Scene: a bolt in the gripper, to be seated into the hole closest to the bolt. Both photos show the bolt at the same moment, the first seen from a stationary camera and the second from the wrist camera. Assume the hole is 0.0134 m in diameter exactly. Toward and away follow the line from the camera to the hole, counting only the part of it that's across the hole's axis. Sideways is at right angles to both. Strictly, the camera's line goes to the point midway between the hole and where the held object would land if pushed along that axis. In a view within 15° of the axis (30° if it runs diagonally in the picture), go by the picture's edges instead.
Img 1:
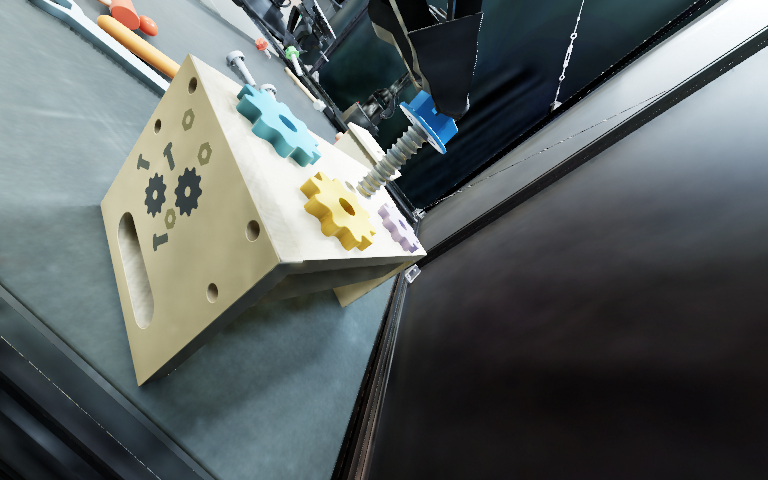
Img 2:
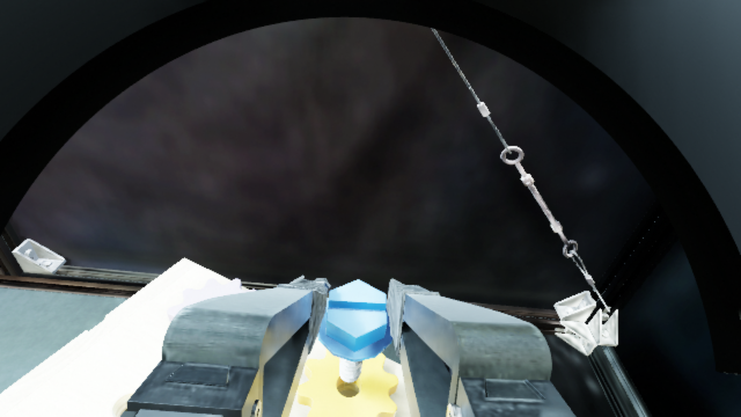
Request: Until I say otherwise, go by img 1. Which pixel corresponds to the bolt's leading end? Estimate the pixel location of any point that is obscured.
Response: (362, 193)
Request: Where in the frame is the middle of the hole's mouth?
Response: (347, 206)
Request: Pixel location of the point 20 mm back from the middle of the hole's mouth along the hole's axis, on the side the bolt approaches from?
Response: (371, 185)
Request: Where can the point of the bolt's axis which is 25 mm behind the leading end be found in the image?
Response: (393, 162)
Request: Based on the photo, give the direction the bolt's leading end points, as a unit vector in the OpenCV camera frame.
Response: [-0.70, 0.64, 0.32]
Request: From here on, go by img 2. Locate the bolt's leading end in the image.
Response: (350, 371)
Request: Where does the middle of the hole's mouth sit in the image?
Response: (349, 384)
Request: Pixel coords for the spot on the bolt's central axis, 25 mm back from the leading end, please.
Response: (353, 347)
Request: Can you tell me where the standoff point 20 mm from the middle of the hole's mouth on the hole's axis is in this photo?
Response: (352, 363)
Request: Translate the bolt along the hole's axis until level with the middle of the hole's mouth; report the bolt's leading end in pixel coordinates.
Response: (348, 384)
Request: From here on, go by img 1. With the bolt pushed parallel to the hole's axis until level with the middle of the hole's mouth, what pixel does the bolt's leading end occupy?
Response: (347, 206)
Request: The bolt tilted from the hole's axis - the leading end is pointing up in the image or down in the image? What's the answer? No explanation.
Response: down
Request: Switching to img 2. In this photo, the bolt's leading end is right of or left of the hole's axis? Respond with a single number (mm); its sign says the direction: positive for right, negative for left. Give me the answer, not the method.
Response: -0.5
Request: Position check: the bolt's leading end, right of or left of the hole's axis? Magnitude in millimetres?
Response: 0.5 mm left
